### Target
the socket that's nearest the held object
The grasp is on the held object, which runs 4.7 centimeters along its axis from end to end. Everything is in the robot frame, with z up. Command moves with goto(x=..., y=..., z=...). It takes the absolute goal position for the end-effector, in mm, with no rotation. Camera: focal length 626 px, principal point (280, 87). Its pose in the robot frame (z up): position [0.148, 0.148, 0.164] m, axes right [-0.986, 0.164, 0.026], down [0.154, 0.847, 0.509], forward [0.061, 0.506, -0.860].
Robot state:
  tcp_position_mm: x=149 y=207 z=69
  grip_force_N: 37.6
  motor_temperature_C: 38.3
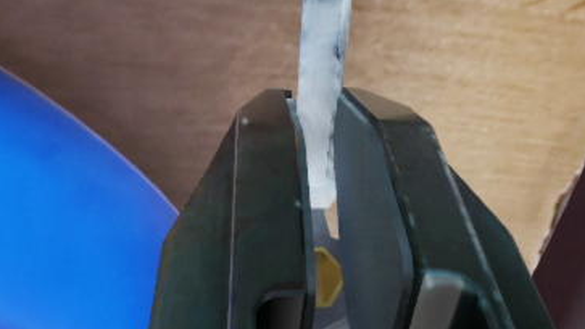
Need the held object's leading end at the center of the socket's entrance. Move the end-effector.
goto(x=153, y=229, z=69)
